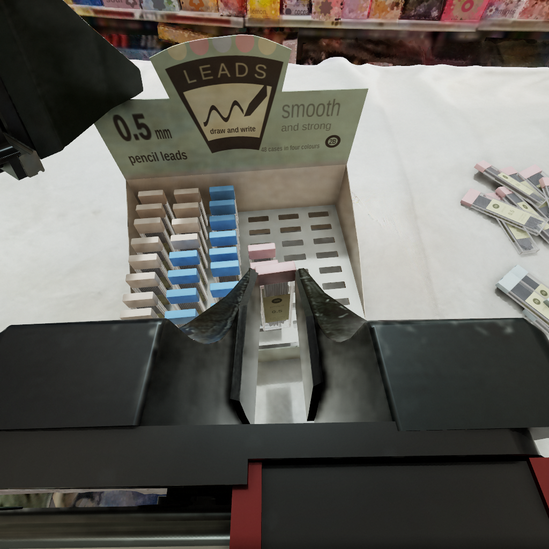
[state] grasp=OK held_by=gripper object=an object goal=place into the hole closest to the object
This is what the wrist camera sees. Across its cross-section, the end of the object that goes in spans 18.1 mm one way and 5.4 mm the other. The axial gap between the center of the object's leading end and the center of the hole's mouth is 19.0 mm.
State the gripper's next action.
Turn the object 3° clockwise, as seen from its rear end. Shift the object 5.2 mm to the left and 6.3 mm further from the camera. Then slide it straight in.
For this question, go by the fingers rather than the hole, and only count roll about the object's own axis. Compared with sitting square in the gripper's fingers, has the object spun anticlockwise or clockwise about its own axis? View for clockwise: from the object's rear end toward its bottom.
Anticlockwise
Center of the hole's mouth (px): (268, 327)
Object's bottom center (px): (276, 325)
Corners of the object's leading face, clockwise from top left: (262, 323), (289, 319), (291, 327), (263, 331)
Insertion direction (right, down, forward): [0.00, 0.50, 0.87]
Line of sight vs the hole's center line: 21°
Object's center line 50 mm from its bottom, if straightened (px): (277, 290)
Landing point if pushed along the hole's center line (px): (276, 335)
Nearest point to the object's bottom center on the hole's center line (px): (268, 316)
